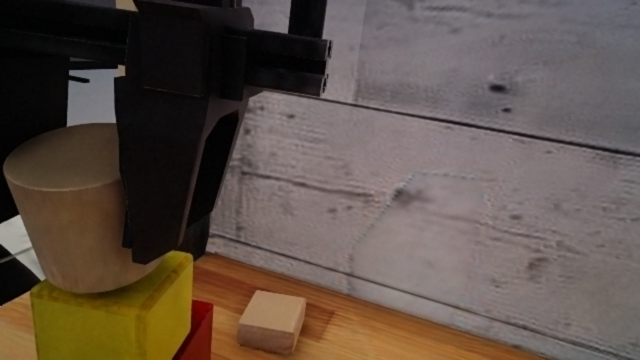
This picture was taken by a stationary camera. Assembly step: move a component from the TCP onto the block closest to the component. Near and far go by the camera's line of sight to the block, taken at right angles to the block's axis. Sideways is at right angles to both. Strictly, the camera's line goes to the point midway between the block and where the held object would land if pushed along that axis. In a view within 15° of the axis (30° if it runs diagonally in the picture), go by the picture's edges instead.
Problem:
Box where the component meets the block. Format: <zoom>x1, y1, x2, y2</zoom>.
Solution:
<zoom>0, 50, 290, 340</zoom>
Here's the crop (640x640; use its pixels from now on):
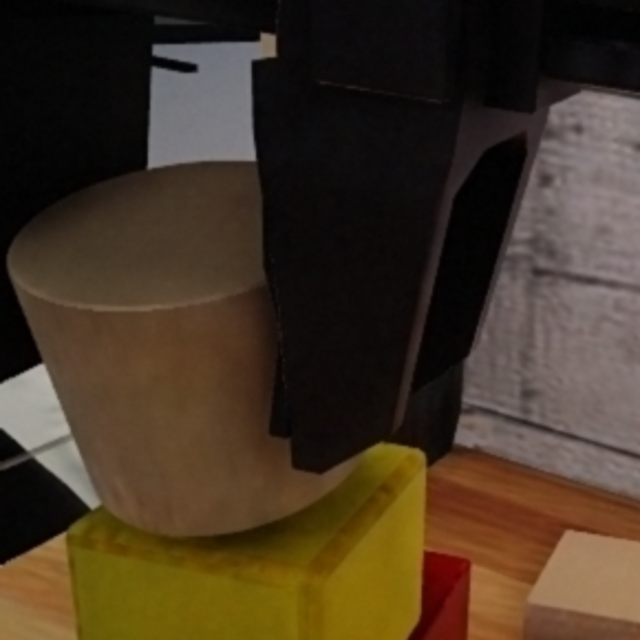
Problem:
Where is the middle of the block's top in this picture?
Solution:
[263, 479]
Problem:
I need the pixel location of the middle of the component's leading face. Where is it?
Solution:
[241, 440]
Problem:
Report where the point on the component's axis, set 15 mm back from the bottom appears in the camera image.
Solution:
[215, 336]
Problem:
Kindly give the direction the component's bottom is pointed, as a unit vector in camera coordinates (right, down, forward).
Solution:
[-0.10, 0.83, 0.55]
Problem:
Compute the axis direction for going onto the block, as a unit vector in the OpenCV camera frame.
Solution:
[-0.12, 0.94, 0.33]
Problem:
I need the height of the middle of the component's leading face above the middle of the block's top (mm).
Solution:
6.9
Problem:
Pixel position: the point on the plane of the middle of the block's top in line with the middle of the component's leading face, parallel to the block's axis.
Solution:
[244, 491]
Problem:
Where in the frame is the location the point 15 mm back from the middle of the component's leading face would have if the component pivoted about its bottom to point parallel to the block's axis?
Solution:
[234, 320]
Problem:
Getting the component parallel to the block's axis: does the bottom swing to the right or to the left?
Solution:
Left
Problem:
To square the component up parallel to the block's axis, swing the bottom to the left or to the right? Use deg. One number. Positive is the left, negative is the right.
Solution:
+7
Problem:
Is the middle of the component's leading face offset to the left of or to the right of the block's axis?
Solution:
Left
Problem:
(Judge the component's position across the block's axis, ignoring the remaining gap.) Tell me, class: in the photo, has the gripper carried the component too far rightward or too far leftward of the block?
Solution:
It has carried it too far leftward.
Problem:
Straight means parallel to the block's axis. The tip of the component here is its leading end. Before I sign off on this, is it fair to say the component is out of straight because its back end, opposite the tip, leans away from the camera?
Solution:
No
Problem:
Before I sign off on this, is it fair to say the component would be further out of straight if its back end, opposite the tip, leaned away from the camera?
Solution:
No
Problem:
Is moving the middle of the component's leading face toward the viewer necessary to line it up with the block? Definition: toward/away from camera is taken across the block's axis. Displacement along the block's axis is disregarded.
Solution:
No
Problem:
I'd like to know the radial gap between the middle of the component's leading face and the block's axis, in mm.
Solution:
2.8
